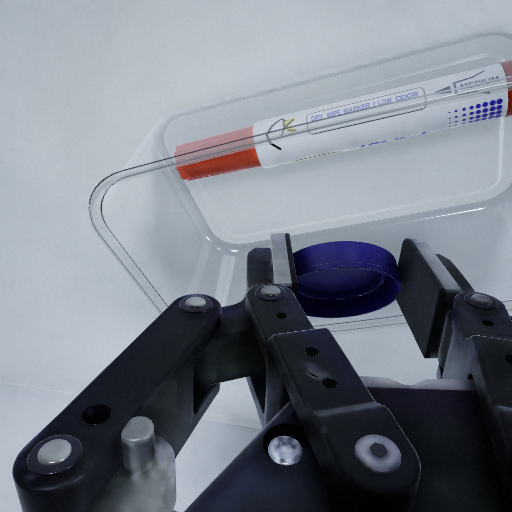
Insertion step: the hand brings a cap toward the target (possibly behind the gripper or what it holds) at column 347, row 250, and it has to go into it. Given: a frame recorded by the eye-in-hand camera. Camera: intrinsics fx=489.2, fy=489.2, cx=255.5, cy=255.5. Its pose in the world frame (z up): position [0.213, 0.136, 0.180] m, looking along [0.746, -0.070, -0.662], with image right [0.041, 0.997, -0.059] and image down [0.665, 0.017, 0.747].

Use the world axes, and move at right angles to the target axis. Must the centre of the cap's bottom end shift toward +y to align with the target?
yes
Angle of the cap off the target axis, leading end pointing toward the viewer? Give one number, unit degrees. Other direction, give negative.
13
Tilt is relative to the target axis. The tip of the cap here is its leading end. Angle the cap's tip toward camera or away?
away
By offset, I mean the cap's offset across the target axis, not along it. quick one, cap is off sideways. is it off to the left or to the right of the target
to the left
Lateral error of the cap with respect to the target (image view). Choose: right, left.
Left
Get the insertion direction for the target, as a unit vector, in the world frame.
[0.00, 0.00, -1.00]
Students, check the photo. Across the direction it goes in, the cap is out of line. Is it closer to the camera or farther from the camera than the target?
Closer
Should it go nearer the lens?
No
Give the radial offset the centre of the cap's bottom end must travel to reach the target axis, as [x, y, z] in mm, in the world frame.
[4.4, 5.1, 0.0]
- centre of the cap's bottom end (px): (336, 270)
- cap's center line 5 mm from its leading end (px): (337, 283)
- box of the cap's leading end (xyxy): [278, 240, 396, 294]
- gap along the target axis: 14 mm
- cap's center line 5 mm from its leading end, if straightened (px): (337, 281)
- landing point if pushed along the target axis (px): (334, 242)
